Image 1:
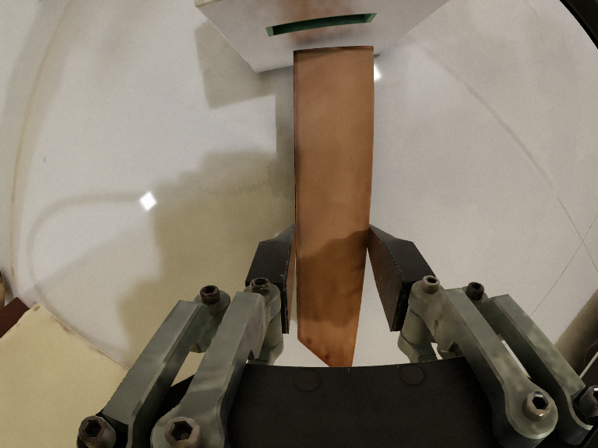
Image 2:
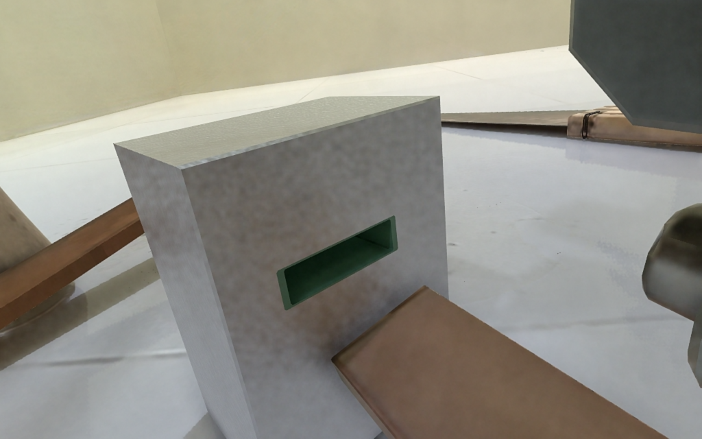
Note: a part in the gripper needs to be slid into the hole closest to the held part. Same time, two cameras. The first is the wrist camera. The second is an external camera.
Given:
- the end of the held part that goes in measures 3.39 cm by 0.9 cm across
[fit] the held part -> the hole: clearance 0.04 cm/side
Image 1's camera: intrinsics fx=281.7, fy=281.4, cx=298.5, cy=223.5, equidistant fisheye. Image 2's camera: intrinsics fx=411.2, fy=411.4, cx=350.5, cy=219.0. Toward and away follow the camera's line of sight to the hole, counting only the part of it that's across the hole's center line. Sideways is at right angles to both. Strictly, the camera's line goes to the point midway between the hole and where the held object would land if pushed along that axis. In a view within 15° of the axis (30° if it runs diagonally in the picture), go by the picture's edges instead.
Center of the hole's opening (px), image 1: (321, 22)
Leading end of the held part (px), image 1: (333, 48)
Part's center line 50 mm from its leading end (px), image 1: (334, 159)
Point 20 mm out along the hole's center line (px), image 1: (332, 74)
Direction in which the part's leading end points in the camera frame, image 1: [-0.01, -0.94, -0.34]
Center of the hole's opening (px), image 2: (344, 259)
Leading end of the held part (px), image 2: (383, 329)
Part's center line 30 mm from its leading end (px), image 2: (460, 396)
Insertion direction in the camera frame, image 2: [-0.64, -0.22, 0.74]
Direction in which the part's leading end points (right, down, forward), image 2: [-0.50, -0.27, 0.82]
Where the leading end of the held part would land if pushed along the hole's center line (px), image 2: (372, 322)
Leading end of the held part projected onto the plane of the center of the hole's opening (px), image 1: (331, 39)

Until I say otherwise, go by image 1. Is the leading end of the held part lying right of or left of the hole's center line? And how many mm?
Right, 2.6 mm

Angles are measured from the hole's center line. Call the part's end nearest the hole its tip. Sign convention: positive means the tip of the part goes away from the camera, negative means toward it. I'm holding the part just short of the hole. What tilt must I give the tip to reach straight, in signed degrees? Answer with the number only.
-2

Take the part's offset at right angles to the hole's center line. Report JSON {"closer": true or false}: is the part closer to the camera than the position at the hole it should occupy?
{"closer": false}

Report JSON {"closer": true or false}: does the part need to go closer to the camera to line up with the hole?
{"closer": true}

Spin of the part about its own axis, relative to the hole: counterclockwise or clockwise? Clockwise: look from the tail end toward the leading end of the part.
Counterclockwise

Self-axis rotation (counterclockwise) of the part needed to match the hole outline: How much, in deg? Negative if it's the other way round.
-14

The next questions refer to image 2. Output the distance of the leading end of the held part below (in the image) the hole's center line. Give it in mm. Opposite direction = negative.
11.6

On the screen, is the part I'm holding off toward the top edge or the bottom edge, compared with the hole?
bottom
